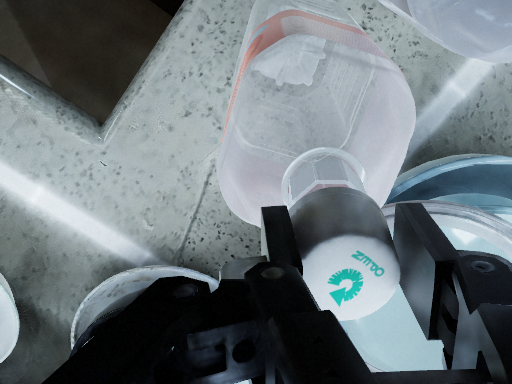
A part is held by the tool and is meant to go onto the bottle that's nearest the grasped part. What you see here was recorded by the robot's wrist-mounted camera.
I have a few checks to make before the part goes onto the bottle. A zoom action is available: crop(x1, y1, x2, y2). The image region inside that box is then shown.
crop(210, 120, 400, 310)
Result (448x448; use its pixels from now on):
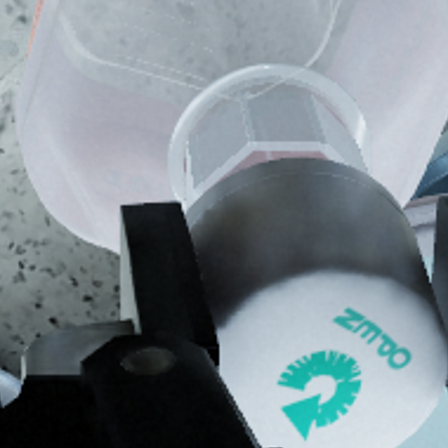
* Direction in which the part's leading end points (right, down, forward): [-0.04, -0.48, 0.87]
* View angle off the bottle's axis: 27°
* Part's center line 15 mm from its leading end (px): (307, 335)
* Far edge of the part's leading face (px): (311, 366)
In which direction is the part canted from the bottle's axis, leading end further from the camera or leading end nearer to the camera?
Nearer
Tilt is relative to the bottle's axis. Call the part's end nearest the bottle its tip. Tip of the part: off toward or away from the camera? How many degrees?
Toward, 5°
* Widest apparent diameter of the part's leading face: 254 px
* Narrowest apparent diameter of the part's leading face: 211 px
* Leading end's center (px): (289, 267)
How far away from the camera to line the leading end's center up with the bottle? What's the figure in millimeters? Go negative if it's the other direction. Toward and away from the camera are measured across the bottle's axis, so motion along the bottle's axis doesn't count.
4.4
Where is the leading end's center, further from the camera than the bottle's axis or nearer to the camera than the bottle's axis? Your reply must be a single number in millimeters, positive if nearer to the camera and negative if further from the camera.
4.4
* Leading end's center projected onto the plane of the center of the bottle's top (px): (273, 199)
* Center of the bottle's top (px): (282, 225)
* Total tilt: 5°
